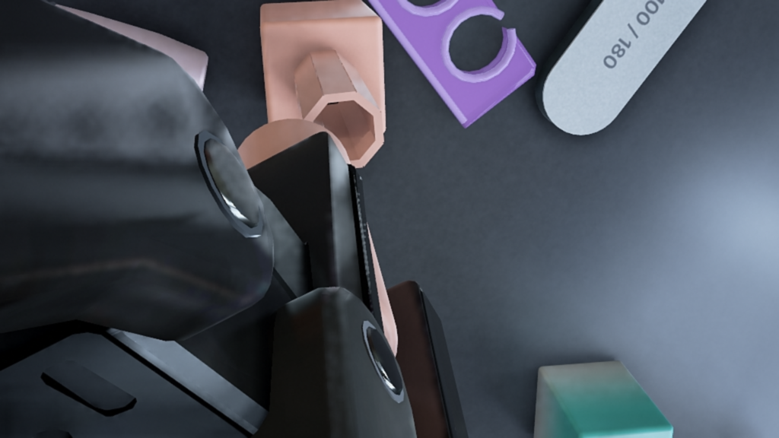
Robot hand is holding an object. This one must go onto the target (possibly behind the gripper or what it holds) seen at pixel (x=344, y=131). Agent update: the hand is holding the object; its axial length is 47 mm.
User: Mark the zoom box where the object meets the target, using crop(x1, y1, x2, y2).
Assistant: crop(100, 20, 450, 370)
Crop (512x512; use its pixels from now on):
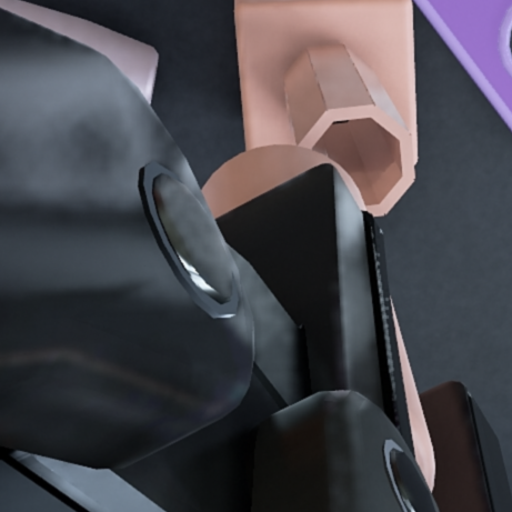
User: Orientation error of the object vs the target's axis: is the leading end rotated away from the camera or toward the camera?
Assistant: toward
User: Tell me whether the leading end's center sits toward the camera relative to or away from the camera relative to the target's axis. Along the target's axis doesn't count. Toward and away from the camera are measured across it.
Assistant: away
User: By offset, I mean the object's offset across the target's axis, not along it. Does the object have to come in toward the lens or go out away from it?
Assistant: in
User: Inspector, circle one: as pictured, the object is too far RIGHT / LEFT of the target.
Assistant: Left
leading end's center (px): (280,226)
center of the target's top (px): (356,163)
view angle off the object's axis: 23°
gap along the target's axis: 11 mm
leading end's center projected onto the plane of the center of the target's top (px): (277,197)
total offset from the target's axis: 10 mm
